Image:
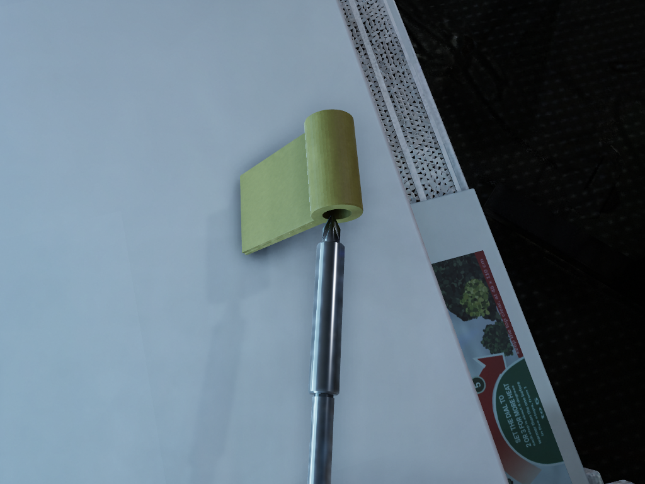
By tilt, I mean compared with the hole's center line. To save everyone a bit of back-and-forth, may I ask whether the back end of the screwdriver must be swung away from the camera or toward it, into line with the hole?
Away
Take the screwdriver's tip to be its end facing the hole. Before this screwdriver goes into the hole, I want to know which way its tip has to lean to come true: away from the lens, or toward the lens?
Toward the lens
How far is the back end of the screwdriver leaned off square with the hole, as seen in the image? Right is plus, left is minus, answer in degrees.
-6.9°
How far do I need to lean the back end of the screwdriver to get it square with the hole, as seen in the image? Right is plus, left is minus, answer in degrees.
6.9°
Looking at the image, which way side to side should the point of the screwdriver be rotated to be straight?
Left
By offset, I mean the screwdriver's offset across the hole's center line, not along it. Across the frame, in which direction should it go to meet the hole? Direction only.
right
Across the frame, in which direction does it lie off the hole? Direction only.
left
